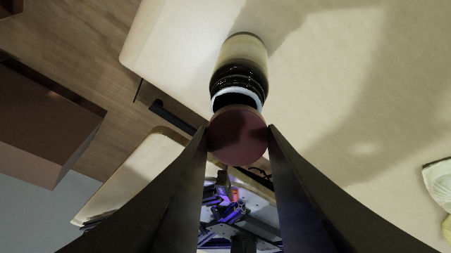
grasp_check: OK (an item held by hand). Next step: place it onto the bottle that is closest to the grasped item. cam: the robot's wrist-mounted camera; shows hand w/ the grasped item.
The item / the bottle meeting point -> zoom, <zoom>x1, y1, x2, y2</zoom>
<zoom>190, 80, 310, 200</zoom>
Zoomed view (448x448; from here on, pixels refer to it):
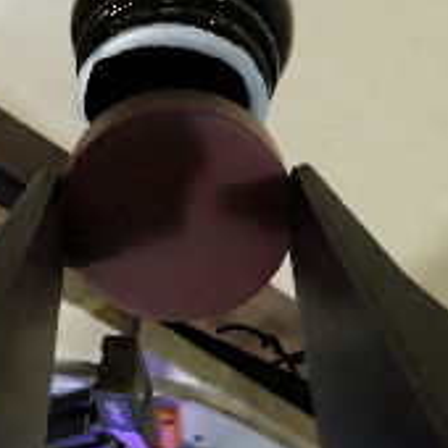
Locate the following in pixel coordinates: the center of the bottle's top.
(170, 108)
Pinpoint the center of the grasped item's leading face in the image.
(175, 196)
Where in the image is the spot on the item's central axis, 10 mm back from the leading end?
(175, 219)
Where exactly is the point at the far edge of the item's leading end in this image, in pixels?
(164, 292)
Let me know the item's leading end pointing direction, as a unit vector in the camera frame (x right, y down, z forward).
[0.05, -0.36, 0.93]
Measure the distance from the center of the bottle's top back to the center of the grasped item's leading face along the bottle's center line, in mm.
14 mm
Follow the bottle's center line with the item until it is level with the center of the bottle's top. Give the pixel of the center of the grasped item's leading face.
(181, 145)
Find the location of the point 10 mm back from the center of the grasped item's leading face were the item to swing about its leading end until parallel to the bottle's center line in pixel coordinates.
(170, 237)
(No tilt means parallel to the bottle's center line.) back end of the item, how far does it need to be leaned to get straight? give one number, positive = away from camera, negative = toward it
+23°
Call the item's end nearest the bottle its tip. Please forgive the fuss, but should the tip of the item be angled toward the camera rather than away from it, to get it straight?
Yes
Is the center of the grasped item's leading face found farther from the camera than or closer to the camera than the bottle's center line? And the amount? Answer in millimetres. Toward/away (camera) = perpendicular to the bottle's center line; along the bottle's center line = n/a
farther, 9 mm
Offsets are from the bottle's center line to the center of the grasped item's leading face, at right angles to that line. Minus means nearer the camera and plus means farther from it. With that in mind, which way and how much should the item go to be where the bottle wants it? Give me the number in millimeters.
-9 mm
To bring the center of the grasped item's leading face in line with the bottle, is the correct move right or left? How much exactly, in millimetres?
left, 3 mm
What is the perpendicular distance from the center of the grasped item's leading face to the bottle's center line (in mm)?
9 mm
